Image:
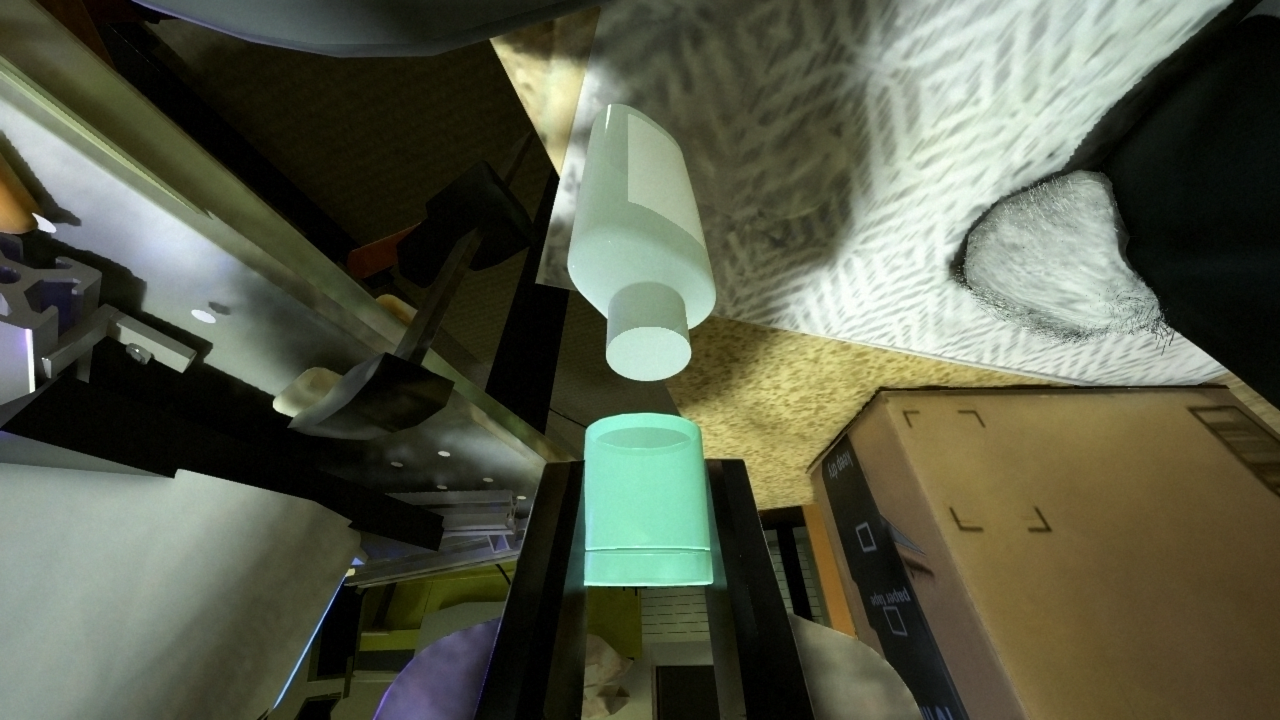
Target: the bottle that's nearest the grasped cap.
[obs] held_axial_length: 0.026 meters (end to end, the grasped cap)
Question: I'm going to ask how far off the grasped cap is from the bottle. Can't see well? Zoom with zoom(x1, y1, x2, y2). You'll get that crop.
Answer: zoom(440, 150, 900, 610)
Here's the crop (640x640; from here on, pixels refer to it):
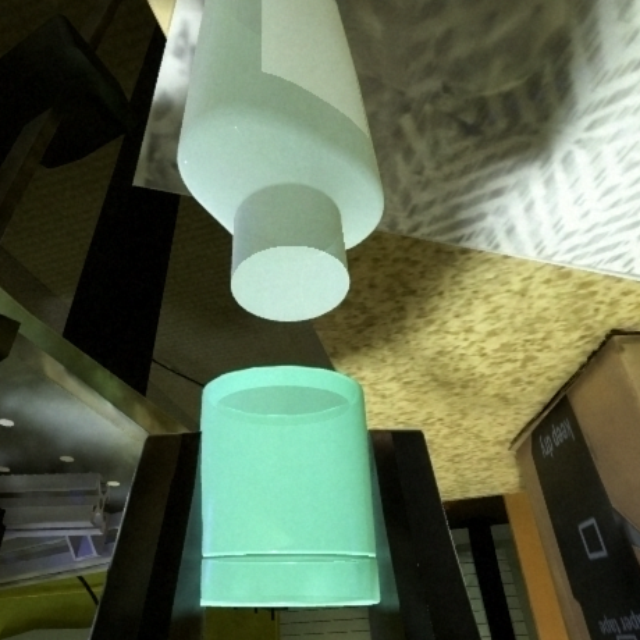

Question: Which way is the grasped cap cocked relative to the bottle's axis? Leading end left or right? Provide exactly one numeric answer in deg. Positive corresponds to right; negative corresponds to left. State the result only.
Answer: 1
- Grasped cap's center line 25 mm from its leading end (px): (285, 598)

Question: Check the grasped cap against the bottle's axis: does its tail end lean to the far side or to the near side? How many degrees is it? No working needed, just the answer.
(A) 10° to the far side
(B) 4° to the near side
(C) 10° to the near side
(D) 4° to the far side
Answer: A

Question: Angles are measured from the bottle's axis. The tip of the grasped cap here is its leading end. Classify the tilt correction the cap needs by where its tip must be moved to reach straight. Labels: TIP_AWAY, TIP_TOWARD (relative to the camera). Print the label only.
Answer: TIP_AWAY
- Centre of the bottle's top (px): (290, 286)
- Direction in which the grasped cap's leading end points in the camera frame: [-0.01, -0.87, 0.49]
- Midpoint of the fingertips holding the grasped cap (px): (284, 479)

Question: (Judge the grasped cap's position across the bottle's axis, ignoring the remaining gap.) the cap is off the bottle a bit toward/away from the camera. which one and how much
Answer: away, 6.6 mm

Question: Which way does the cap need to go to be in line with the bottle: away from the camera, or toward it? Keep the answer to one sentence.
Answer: It needs to go toward the camera.
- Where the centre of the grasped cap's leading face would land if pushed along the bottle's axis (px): (280, 313)
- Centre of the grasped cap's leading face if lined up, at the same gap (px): (293, 369)
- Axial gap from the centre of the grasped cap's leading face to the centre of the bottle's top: 14.0 mm
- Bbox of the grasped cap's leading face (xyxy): [202, 364, 363, 415]

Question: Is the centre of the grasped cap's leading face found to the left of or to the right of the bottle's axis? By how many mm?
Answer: Left, 1.6 mm

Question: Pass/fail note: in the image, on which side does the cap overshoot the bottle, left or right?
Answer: Left
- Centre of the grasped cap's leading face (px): (282, 393)
